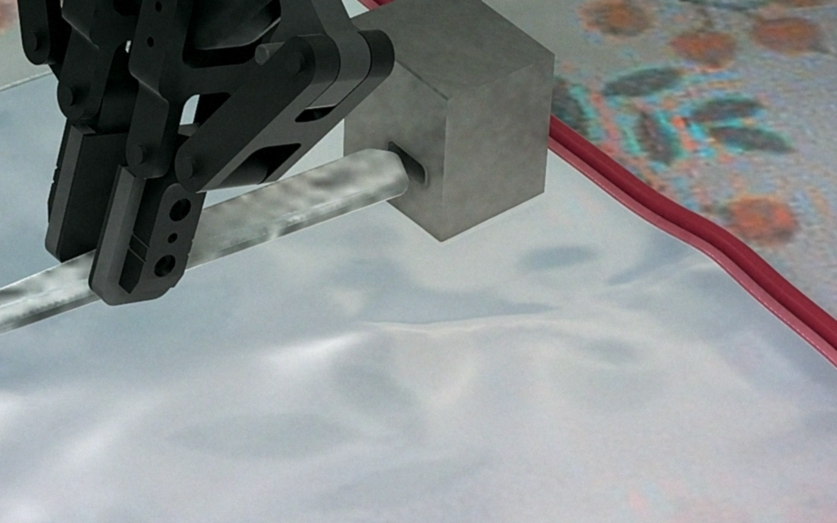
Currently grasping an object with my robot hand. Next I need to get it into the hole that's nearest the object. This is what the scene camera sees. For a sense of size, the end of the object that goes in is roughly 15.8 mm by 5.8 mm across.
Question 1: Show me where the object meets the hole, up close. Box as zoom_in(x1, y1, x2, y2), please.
zoom_in(200, 40, 450, 290)
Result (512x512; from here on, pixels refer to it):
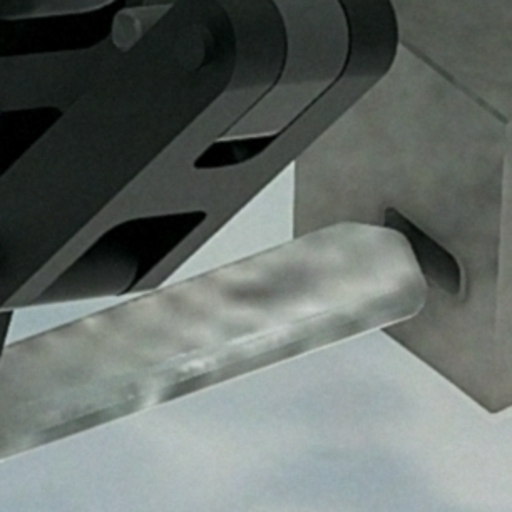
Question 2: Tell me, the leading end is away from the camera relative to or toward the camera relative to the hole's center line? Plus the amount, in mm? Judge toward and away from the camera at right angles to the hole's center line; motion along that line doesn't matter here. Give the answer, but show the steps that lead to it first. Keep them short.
Leading end at [410, 254], hole at [422, 251]
Gap along the axis ≈ 1.6 mm
Pushed straight in, it lands at [420, 249]
Its miss has a component of 1.2 px away from the camera
Scale that way ≈ 3.8 px/mm
Offset = 1.2 / 3.8 = 0.3 mm
Answer: 0.3 mm away
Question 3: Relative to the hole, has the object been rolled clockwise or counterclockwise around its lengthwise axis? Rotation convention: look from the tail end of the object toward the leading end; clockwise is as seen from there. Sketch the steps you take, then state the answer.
Across its leading end, its midline runs from [393, 232] to [428, 275]
Matched to the hole, that would run from [391, 239] to [429, 269]
So it's rolled about 15° clockwise
Answer: Clockwise
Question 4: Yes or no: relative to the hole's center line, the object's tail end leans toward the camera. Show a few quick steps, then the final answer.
Leading end at [410, 254]
50 mm back along its center line: [102, 367]
If it were straight, that would be at [99, 388]
The difference has a component of 9.8 px toward the camera
At about 3.53 px/mm, that's 9.8 / 3.53 = 2.8 mm
Its tail end leans asin(2.8 / 50) = 3° that way, so its leading end points away from the camera
Answer: Yes
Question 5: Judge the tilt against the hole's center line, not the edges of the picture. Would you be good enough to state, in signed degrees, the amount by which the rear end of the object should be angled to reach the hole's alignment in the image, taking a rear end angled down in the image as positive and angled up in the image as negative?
+3°
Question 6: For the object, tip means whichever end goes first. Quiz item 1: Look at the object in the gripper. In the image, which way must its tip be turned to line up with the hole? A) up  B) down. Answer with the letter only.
A
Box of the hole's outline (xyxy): [384, 207, 460, 294]
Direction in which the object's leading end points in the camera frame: [0.78, -0.31, 0.54]
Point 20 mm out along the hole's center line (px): [300, 303]
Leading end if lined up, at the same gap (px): [412, 255]
